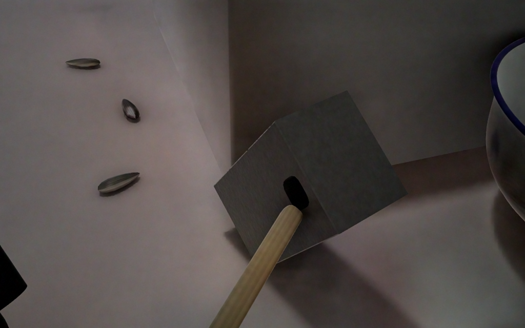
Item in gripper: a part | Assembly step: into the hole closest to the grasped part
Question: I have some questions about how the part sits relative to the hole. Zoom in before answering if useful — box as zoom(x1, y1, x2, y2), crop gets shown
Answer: zoom(210, 150, 330, 270)
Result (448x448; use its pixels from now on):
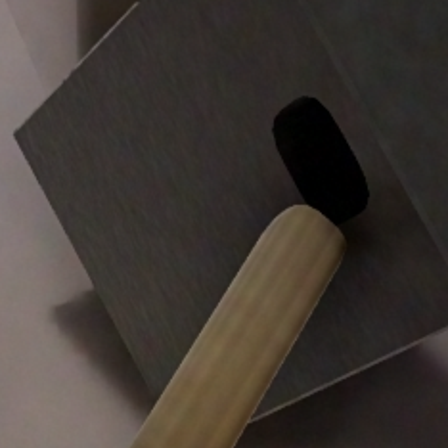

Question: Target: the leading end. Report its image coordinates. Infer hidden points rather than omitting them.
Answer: (313, 227)

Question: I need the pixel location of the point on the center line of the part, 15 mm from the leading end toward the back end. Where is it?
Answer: (244, 343)

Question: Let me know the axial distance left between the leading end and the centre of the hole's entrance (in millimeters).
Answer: 2 mm

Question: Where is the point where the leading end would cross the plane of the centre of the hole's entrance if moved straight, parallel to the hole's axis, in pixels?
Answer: (332, 217)

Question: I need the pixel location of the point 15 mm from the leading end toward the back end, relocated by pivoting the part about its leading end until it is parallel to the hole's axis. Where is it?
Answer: (182, 296)

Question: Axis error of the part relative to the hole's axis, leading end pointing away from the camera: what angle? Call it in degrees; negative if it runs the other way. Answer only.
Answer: 14

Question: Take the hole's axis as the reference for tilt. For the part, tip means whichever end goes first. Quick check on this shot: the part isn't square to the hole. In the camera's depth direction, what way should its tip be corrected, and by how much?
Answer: Toward the camera, 14°

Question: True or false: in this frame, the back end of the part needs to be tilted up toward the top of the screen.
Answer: True

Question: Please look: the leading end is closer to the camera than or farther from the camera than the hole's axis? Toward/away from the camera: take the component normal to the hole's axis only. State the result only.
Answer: farther
